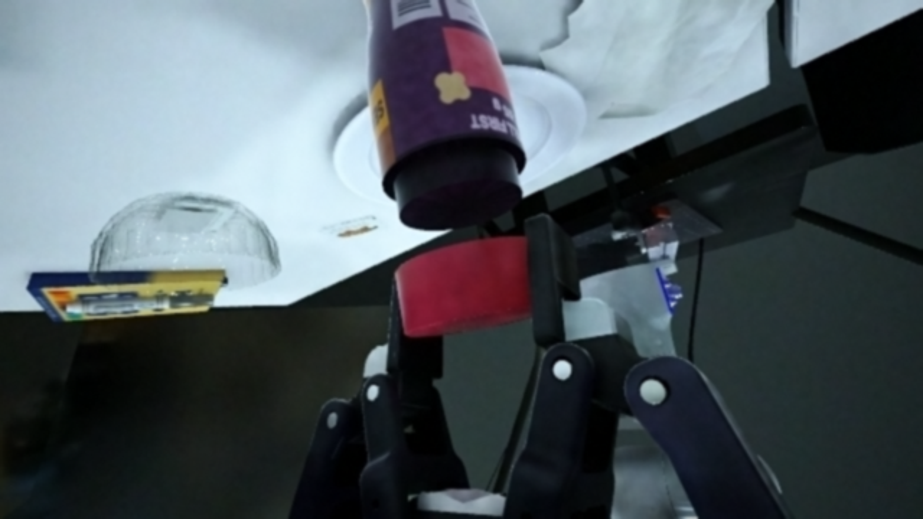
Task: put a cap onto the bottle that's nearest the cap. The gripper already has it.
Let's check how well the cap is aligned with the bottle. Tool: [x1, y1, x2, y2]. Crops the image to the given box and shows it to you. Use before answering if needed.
[340, 120, 570, 350]
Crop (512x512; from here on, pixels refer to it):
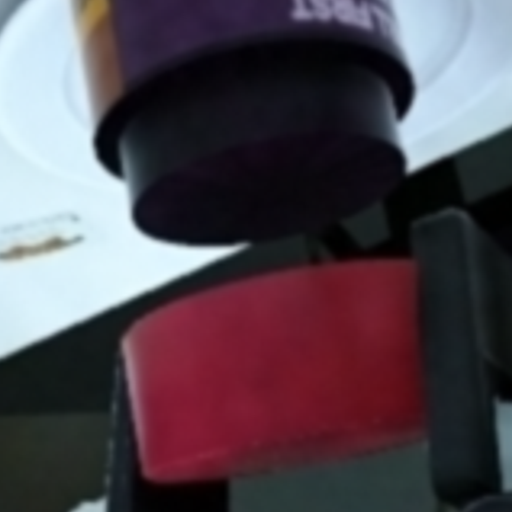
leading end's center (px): (292, 316)
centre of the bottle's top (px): (270, 197)
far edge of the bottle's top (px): (278, 239)
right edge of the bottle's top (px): (408, 168)
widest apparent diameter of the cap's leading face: 344 px
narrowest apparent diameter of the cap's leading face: 79 px
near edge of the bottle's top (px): (258, 139)
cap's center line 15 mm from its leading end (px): (311, 416)
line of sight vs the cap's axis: 76.8°
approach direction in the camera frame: [-0.19, -0.95, 0.24]
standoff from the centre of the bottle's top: 1.9 cm
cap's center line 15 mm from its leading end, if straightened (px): (313, 416)
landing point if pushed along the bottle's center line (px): (267, 198)
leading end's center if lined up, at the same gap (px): (294, 315)
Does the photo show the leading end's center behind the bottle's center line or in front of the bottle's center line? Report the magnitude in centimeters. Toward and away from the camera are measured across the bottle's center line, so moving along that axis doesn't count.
0.0 cm
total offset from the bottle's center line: 0.1 cm
